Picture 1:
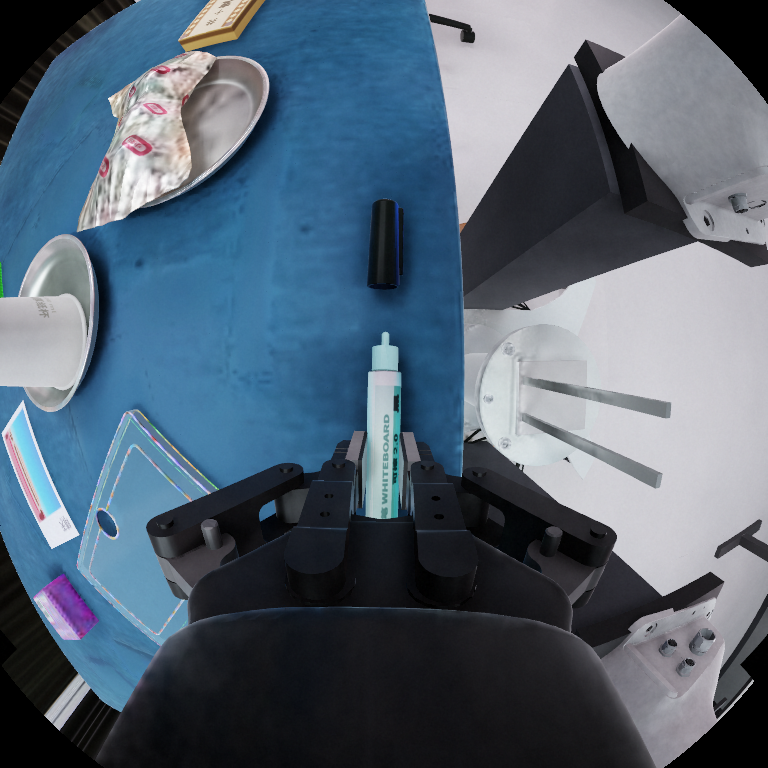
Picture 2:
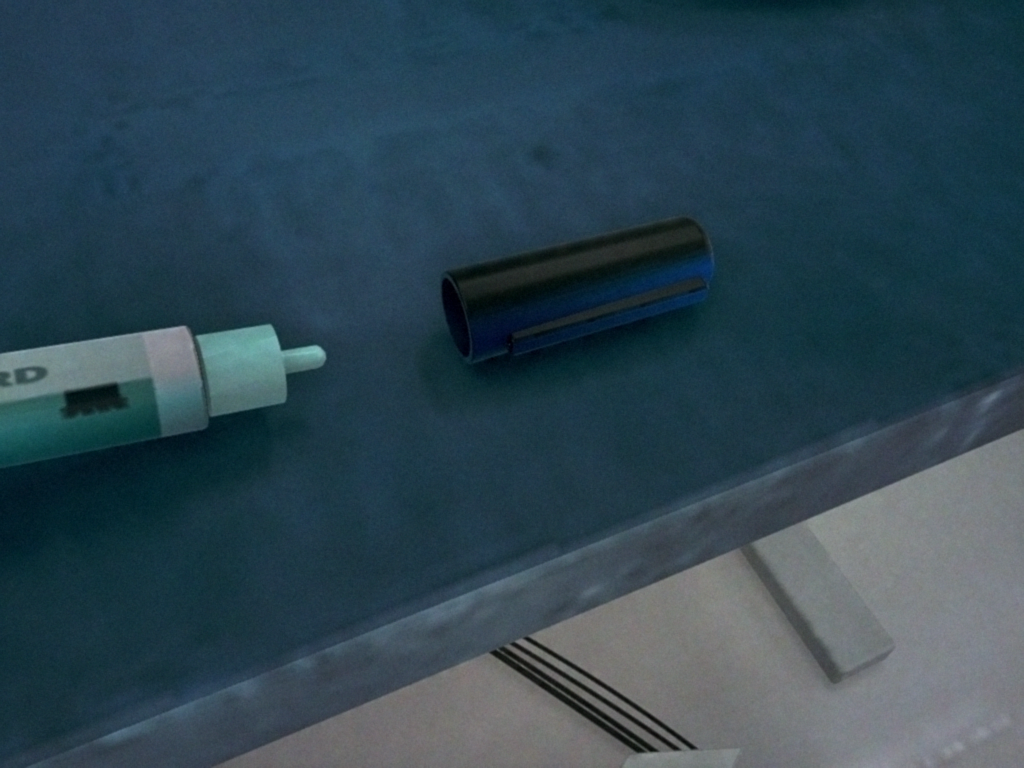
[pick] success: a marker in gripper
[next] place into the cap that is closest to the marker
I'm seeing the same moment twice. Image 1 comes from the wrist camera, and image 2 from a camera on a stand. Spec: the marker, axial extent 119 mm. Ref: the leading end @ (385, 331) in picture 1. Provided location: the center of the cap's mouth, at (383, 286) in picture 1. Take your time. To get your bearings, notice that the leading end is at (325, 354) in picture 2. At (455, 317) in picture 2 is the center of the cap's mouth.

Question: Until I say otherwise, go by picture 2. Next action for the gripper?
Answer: Tilt the marker's back end 6° down in the image and 7° away from the camera, pivoting on its leading end. Shift the marker 2 mm away from the camera. Then guide it straight in.
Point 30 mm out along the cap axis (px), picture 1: (381, 346)
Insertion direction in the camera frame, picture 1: [0.02, -1.00, -0.09]
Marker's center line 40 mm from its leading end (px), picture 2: (54, 402)
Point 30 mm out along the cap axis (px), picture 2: (280, 366)
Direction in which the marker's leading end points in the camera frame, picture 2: [0.91, -0.18, 0.38]
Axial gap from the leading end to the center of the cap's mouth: 23 mm
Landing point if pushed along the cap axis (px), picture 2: (459, 317)
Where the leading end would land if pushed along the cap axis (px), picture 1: (386, 286)

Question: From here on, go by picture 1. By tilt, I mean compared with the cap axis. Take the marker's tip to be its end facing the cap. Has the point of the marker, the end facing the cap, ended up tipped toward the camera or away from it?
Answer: Away from it

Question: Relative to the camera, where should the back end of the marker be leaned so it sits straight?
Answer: Away from the camera

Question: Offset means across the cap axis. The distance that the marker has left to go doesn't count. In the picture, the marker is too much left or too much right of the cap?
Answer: Too much right

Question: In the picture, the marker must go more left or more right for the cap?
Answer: More left
